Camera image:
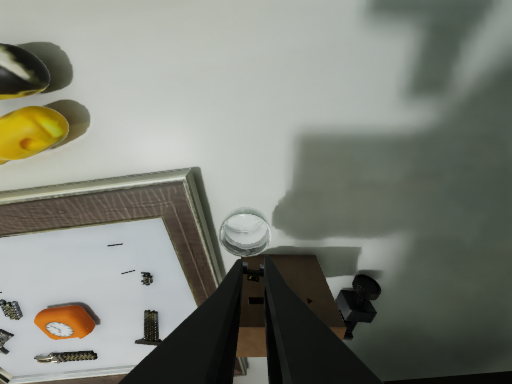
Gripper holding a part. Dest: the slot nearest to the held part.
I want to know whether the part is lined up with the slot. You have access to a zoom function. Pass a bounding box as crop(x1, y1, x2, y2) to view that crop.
crop(200, 220, 300, 320)
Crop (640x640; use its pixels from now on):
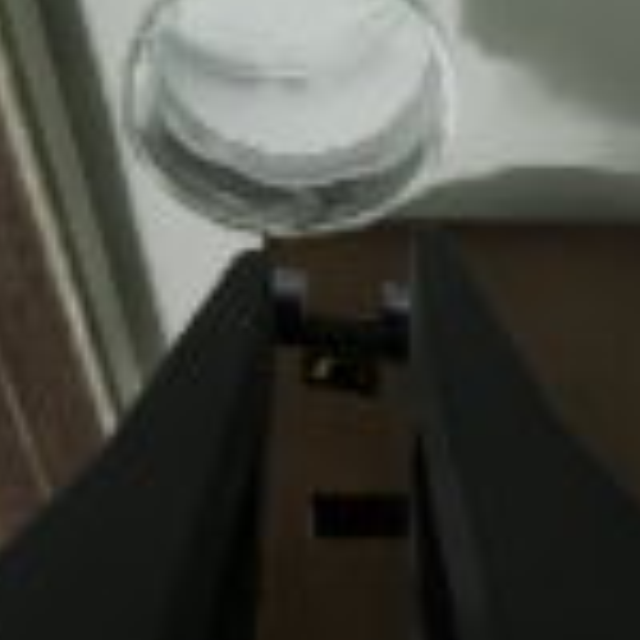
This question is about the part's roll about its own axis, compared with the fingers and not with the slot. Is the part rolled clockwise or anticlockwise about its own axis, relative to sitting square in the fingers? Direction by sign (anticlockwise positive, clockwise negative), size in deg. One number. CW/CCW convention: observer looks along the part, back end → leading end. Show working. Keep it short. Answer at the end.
Across its leading end, its midline runs from x=304, y=381 to x=378, y=393
Square in the fingers, that would run from x=303, y=386 to x=379, y=388
So it's rolled about 9° clockwise
Final answer: -9
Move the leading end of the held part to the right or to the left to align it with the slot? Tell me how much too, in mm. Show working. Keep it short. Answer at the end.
Leading end at x=341, y=387, slot at x=388, y=516
Gap along the axis ≈ 19.6 mm
Pushed straight in, it lands at x=338, y=531
Its miss has a component of 48.7 px to the left
Scale that way ≈ 10.12 px/mm
Offset = 48.7 / 10.12 = 4.8 mm
Final answer: 4.8 mm right
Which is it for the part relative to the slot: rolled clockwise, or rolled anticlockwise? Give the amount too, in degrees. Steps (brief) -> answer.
Across its leading end, its midline runs from x=304, y=381 to x=378, y=393
Matched to the slot, that would run from x=303, y=387 to x=379, y=387
So it's rolled about 10° clockwise
Final answer: 10° clockwise
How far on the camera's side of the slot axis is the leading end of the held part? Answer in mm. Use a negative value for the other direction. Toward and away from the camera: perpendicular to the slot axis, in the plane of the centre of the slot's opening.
1.8
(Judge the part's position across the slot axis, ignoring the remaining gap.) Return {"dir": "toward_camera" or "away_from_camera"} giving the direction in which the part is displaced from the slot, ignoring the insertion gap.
{"dir": "toward_camera"}
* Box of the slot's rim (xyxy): [310, 494, 467, 539]
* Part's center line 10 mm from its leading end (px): x=342, y=304
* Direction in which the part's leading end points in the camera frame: [-0.01, 0.92, 0.40]
